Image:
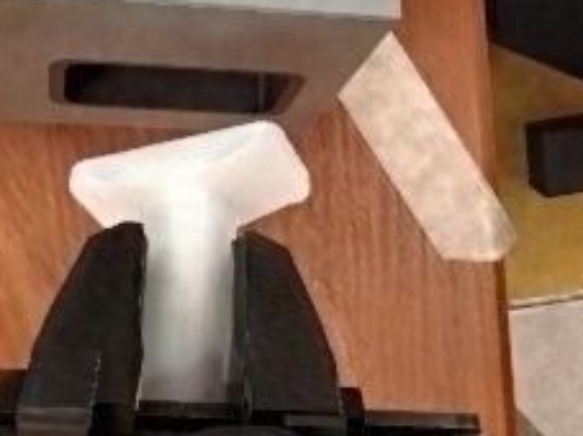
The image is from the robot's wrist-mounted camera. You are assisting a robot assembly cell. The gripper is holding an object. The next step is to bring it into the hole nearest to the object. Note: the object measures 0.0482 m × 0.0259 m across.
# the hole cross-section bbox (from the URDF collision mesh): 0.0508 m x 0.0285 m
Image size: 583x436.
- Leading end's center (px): (191, 171)
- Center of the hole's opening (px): (175, 90)
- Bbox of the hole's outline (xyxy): [63, 61, 294, 114]
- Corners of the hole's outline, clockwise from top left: (65, 61), (294, 76), (269, 114), (63, 103)
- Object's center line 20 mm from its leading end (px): (187, 255)
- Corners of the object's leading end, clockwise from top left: (64, 163), (275, 115), (313, 179), (117, 219)
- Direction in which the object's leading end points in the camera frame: [-0.03, -0.73, 0.68]
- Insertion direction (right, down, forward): [-0.01, -0.90, 0.43]
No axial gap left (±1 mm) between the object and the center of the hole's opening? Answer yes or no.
No
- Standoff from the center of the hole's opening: 21.1 mm
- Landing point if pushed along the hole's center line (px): (194, 80)
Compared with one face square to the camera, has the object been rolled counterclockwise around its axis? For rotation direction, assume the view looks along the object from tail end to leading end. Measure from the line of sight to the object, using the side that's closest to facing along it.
Yes
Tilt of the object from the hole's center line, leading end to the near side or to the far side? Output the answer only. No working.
Far side
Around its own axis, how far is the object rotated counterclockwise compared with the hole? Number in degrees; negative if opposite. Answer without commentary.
31
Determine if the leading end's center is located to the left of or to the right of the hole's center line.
Right
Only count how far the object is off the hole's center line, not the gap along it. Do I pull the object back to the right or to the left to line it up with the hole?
left
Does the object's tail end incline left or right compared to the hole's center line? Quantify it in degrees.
1 degree left
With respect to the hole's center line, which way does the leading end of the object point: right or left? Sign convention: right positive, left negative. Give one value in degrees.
1
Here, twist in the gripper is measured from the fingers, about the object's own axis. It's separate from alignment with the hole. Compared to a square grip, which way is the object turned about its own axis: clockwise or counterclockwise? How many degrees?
27 degrees counterclockwise
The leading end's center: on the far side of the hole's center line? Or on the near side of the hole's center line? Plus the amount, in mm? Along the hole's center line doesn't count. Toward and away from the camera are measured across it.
7.0 mm to the near side
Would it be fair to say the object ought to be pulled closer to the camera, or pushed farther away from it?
pushed
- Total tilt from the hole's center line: 18 degrees
